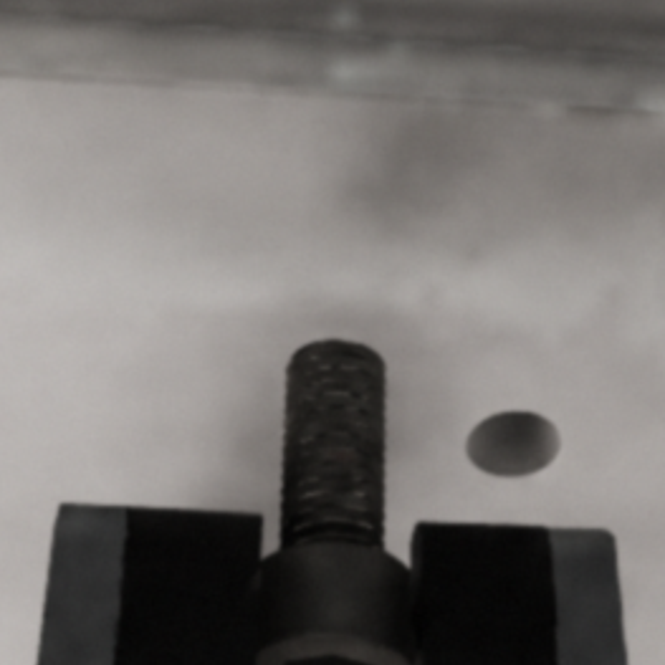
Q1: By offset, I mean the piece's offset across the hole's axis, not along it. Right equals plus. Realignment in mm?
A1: 15.4 mm

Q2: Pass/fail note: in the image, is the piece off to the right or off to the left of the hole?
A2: Off to the left

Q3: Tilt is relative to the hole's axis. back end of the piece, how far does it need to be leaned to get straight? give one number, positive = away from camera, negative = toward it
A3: -10°

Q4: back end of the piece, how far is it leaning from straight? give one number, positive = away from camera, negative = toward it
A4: +10°

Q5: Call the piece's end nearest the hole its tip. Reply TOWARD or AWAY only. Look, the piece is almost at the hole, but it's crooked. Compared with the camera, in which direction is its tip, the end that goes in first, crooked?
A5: TOWARD

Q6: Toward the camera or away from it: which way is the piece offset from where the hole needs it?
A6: Toward

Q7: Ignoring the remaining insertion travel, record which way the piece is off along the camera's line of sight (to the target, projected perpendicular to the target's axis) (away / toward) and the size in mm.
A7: Toward, 21.3 mm
